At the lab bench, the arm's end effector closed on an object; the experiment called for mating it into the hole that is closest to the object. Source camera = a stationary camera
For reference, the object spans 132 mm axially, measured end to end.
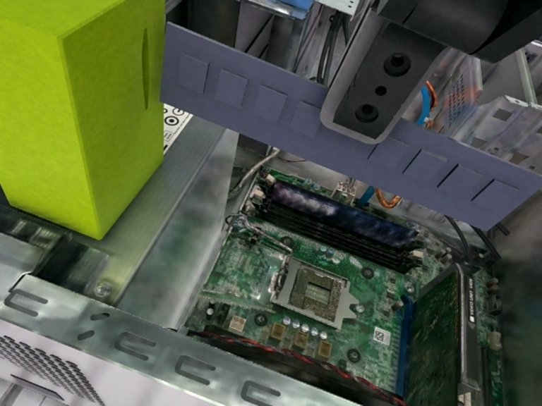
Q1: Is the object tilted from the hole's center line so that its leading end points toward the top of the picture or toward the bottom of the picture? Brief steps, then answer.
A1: Leading end at (163, 64)
50 mm back along its center line: (301, 120)
If it were straight, that would be at (303, 116)
The difference has a component of 4.2 px toward the bottom of the picture
At about 3.05 px/mm, that's 4.2 / 3.05 = 1.4 mm
Its back end leans asin(1.4 / 50) = 2° that way, so its leading end points toward the top of the picture
Final answer: up

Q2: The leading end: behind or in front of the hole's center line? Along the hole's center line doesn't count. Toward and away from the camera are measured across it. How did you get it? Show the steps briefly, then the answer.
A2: Leading end at (163, 64), hole at (145, 72)
Gap along the axis ≈ 5.6 mm
Pushed straight in, it lands at (147, 58)
Its miss has a component of 1.8 px toward the viewer
Scale that way ≈ 1.35 px/mm
Offset = 1.8 / 1.35 = 1.3 mm
Final answer: in front

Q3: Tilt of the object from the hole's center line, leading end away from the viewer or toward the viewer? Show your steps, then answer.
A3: If it were straight, the object would be seen about 67° from end-on
It's seen about 72° from end-on
Its back end leans 72 - 67 = 5° away from the viewer, so its leading end points toward the viewer
Final answer: toward

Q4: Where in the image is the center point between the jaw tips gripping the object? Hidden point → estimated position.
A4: (360, 102)

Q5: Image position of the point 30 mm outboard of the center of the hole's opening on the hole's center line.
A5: (227, 103)

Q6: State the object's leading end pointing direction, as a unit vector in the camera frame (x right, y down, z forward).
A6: [-0.93, -0.36, -0.06]

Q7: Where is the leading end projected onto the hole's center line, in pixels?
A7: (161, 78)
